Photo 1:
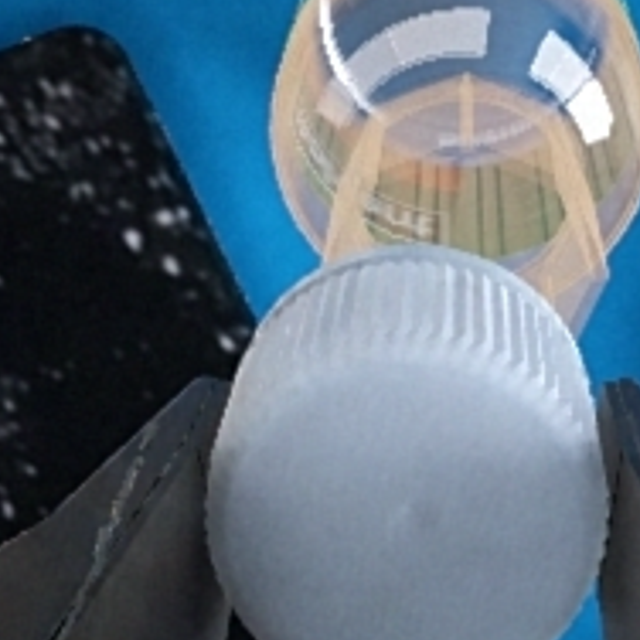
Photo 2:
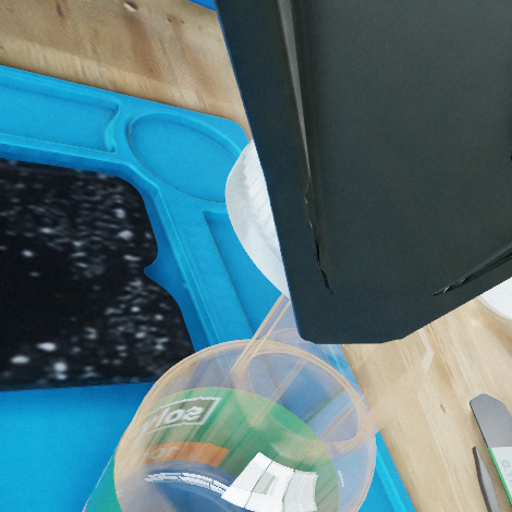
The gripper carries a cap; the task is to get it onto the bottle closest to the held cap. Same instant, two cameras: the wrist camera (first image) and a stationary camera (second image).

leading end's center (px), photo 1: [412, 414]
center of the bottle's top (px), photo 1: [464, 274]
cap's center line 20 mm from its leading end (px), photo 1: [405, 511]
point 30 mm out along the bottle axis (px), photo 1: [466, 433]
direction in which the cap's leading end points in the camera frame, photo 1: [0.03, -0.23, 0.97]
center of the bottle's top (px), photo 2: [362, 328]
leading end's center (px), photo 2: [335, 244]
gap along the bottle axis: 9.8 mm
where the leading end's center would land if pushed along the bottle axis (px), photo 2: [306, 286]
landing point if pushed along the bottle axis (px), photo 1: [415, 364]
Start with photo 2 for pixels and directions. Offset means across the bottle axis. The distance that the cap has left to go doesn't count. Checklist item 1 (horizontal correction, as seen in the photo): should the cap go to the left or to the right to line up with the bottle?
Right
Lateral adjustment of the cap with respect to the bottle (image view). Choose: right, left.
Right
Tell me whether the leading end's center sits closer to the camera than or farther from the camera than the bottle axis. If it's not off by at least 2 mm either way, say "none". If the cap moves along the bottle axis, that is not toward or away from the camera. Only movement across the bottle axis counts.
none
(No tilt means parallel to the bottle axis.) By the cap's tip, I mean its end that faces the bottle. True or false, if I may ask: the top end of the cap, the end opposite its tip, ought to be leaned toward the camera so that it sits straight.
True
